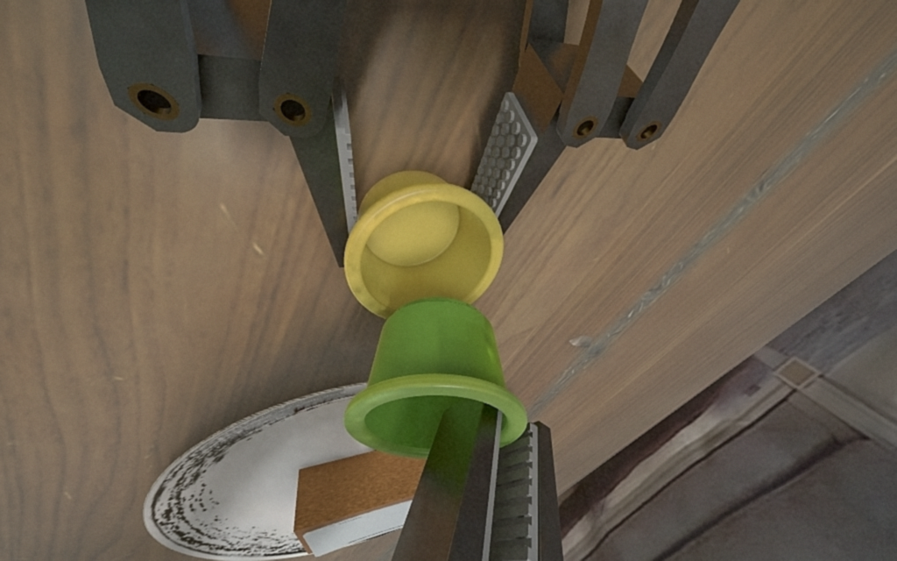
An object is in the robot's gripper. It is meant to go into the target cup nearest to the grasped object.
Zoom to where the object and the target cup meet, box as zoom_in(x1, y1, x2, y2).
zoom_in(210, 130, 580, 500)
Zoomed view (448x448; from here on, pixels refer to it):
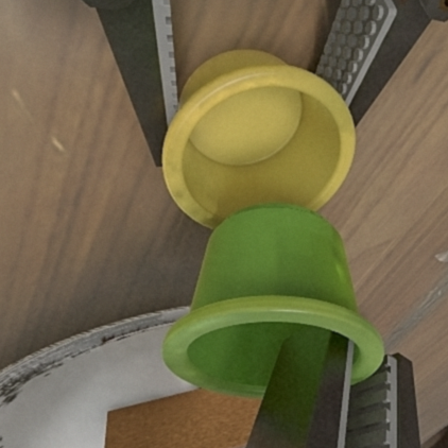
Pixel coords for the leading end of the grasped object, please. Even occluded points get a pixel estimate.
x=276, y=244
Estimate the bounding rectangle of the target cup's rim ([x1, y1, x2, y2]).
[182, 88, 341, 226]
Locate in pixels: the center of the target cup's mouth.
x=266, y=165
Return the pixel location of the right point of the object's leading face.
x=336, y=235
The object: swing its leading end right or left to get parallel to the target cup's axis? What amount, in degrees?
16.8° left
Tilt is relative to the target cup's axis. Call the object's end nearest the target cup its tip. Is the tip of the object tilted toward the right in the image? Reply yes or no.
yes
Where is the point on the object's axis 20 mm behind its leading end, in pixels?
x=274, y=306
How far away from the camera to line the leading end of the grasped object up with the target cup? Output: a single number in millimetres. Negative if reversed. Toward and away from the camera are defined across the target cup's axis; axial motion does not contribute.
-22.0
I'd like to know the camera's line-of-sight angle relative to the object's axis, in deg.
52.7
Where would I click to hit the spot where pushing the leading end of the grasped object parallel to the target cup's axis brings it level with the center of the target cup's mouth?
x=269, y=224
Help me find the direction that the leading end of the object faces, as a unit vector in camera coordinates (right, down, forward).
[-0.01, -0.68, 0.73]
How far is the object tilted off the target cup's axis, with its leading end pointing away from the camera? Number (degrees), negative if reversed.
-1.4
